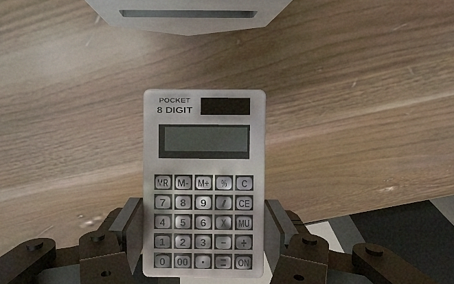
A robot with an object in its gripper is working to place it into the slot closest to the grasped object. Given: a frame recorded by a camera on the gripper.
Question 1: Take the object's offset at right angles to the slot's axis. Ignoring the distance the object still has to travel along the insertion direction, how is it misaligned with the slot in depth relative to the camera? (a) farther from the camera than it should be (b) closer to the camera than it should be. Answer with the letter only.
a

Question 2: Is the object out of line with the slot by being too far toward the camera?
No

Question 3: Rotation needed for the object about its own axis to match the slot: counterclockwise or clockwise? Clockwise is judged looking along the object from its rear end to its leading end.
Clockwise

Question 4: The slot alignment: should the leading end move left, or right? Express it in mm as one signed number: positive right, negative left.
-7.0

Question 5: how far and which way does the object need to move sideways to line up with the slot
7.0 mm left

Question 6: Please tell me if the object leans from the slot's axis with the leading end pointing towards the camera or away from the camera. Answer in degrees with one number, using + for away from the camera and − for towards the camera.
4

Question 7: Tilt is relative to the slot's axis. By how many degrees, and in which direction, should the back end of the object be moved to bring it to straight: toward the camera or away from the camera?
4°, away from the camera

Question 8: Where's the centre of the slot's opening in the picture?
(188, 14)

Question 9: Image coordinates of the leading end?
(204, 89)

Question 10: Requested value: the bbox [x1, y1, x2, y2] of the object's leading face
[143, 88, 265, 91]

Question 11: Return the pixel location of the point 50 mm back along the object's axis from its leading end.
(203, 198)

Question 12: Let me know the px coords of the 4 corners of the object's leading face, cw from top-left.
(143, 88), (265, 89), (262, 91), (146, 90)

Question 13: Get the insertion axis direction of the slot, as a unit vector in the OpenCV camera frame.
[0.00, -1.00, -0.08]

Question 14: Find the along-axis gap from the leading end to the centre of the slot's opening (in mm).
32.4 mm

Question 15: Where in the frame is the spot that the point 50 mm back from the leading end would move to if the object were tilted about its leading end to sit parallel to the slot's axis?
(204, 196)

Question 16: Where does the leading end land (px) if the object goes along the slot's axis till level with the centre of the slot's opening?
(204, 17)

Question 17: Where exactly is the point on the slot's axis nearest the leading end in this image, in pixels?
(189, 89)
